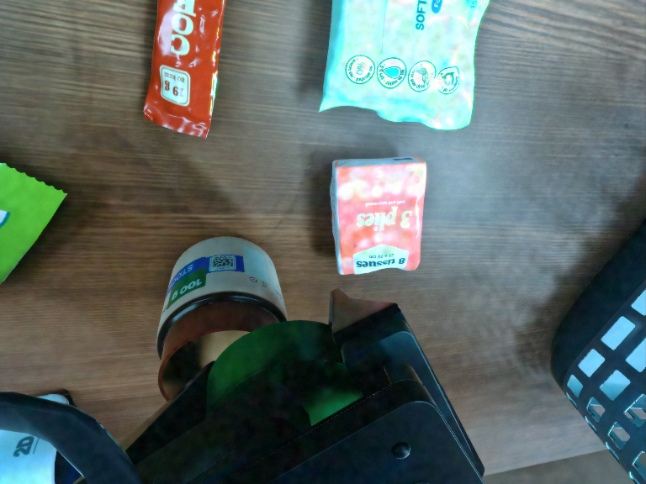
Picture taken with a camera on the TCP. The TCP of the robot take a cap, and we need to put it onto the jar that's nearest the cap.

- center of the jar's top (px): (227, 376)
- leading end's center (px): (286, 378)
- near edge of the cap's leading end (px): (284, 321)
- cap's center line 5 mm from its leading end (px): (288, 388)
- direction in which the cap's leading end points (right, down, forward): [-0.24, -0.48, 0.84]
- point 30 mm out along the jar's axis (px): (228, 436)
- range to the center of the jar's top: 18.2 cm
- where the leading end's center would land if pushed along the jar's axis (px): (282, 356)
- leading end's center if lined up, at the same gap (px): (227, 399)

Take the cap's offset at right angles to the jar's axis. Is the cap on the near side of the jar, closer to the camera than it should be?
Yes
